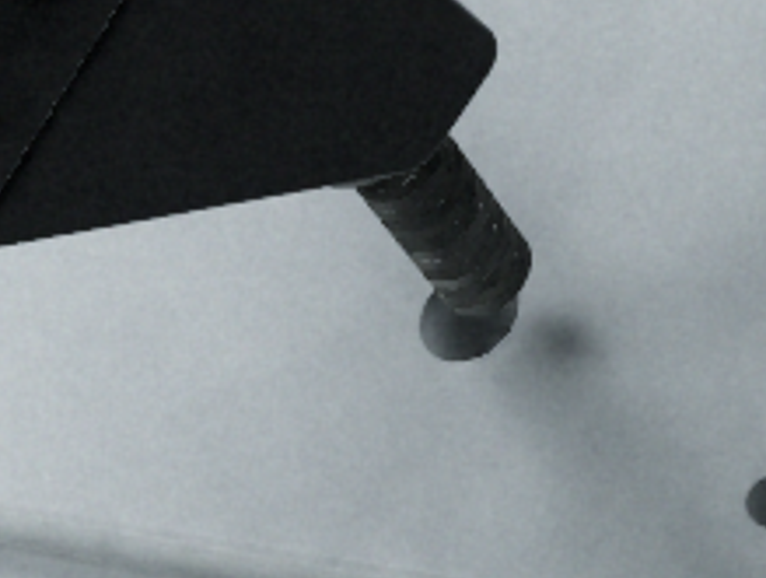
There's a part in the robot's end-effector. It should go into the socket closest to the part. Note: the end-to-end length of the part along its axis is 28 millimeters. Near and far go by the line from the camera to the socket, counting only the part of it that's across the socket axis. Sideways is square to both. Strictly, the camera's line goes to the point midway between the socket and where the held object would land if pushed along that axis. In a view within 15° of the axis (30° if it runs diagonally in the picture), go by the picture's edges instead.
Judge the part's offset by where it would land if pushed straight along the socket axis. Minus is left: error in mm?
3.2 mm
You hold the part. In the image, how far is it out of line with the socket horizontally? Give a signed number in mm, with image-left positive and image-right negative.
-3.2 mm
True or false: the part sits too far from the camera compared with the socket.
False
